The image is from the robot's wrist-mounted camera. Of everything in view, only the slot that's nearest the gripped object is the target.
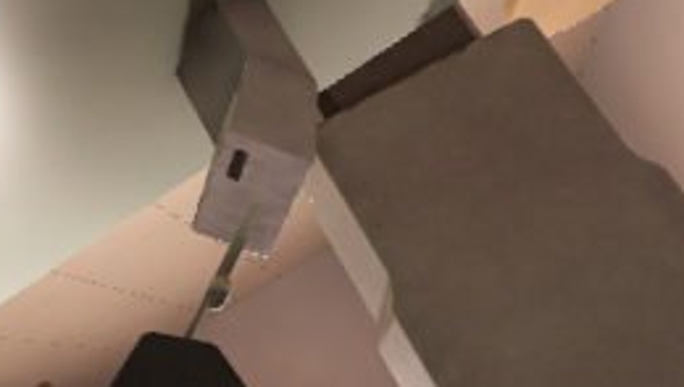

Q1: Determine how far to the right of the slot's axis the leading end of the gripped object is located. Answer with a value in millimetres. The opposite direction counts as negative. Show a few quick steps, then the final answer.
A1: Leading end at (256, 206), slot at (237, 165)
Gap along the axis ≈ 16.1 mm
Pushed straight in, it lands at (261, 175)
Its miss has a component of 26.2 px to the right
Scale that way ≈ 3.52 px/mm
Offset = 26.2 / 3.52 = 7.4 mm
Answer: 7.4
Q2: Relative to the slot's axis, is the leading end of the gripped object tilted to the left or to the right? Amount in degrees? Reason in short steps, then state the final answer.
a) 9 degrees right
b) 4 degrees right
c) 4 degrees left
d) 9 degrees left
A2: Leading end at (256, 206)
50 mm back along its center line: (201, 317)
If it were straight, that would be at (235, 336)
The difference has a component of 37.0 px to the left
At about 4.88 px/mm, that's 37.0 / 4.88 = 7.6 mm
Its tail end leans asin(7.6 / 50) = 9° that way, so its leading end points to the right
Answer: a
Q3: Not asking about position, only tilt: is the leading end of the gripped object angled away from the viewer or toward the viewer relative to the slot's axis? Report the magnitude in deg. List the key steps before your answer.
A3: Leading end at (256, 206)
50 mm back along its center line: (201, 317)
If it were straight, that would be at (235, 336)
The difference has a component of 9.9 px toward the viewer
At about 3.53 px/mm, that's 9.9 / 3.53 = 2.8 mm
Its tail end leans asin(2.8 / 50) = 3° that way, so its leading end points away from the viewer
Answer: 3 degrees away
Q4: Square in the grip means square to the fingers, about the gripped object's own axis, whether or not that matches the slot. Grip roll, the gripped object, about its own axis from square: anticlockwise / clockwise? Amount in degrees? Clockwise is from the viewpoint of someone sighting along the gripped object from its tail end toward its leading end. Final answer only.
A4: 1 degree anticlockwise
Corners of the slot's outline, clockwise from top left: (236, 148), (249, 153), (238, 181), (224, 176)
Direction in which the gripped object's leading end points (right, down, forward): [0.22, -0.57, 0.79]
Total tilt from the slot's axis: 9 degrees
